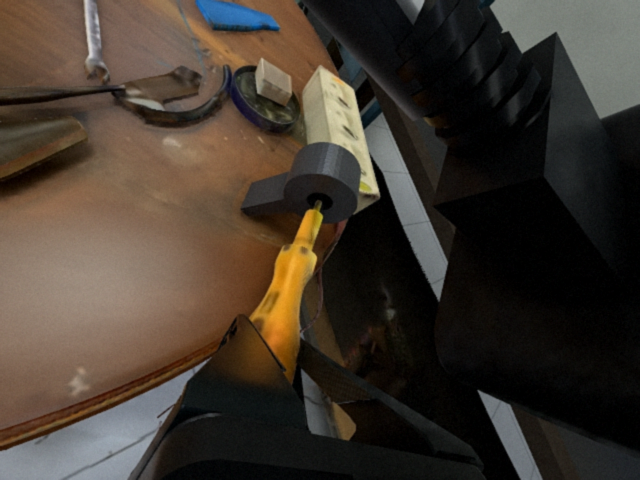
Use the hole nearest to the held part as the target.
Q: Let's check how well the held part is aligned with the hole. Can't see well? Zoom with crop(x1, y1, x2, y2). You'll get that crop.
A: crop(260, 160, 360, 260)
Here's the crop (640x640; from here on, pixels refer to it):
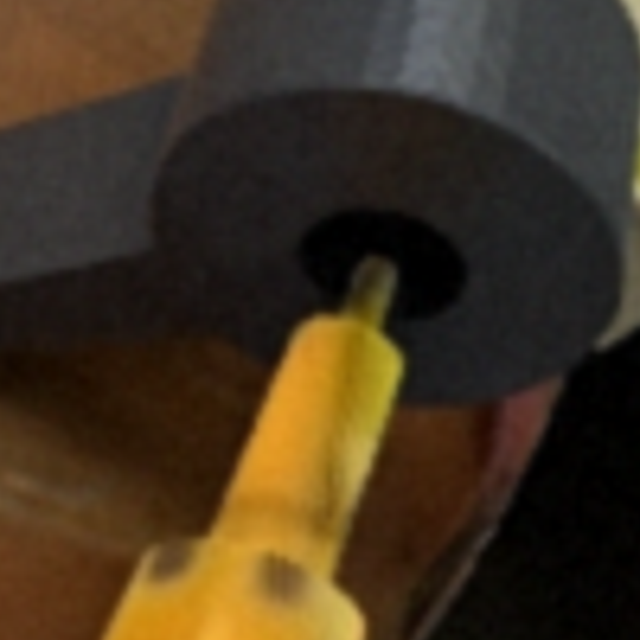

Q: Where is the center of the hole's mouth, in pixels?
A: x=382, y=267

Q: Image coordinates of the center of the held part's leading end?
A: x=378, y=271

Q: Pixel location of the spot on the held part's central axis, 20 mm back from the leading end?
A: x=322, y=425

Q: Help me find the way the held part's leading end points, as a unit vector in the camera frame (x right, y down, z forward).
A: [0.27, -0.82, 0.51]

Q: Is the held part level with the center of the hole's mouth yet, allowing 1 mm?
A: yes

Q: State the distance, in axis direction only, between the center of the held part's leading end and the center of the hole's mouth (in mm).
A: 0.6

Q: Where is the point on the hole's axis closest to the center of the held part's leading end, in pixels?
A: x=381, y=272

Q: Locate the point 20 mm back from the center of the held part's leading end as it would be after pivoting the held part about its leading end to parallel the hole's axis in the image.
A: x=342, y=430

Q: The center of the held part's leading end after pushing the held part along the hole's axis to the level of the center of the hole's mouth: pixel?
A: x=379, y=266

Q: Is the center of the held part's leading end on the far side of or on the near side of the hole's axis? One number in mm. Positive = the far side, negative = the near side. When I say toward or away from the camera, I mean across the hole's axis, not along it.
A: -0.1

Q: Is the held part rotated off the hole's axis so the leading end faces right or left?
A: right

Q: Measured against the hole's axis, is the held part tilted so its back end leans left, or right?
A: left
